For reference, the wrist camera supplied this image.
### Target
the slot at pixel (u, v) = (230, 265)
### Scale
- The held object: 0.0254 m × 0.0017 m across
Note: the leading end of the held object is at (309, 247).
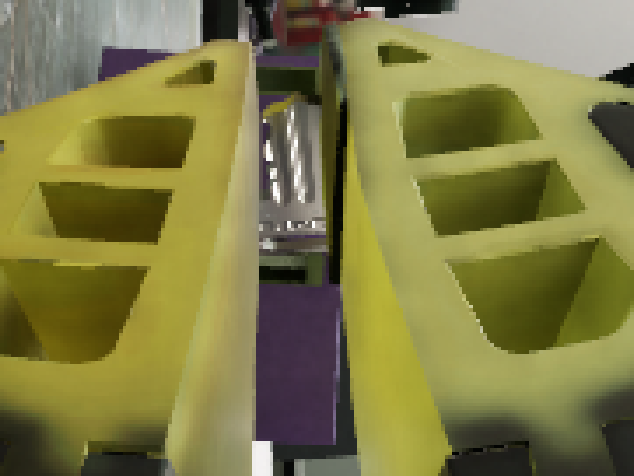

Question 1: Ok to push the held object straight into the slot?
No. Swing the held object's back end 11.2 deg toward the bottom of the picture, pivoting on its leading end. Twist it 6.2 deg clockwise, as seen from its back end. Move the held object 0.0151 m left. Then push it straight in.
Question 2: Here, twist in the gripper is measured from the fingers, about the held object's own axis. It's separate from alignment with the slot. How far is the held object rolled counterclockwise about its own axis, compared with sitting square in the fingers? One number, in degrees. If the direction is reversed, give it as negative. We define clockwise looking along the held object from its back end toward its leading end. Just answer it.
0.6
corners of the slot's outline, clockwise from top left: (156, 246), (307, 255), (306, 282), (154, 272)
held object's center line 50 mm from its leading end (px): (294, 103)
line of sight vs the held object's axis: 19.8 deg
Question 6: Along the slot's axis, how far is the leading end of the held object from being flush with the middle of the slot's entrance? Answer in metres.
Unclear when looking along the axis: probably 0.0130 to 0.0310 m. A look from the side would help.
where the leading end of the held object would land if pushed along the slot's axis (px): (310, 267)
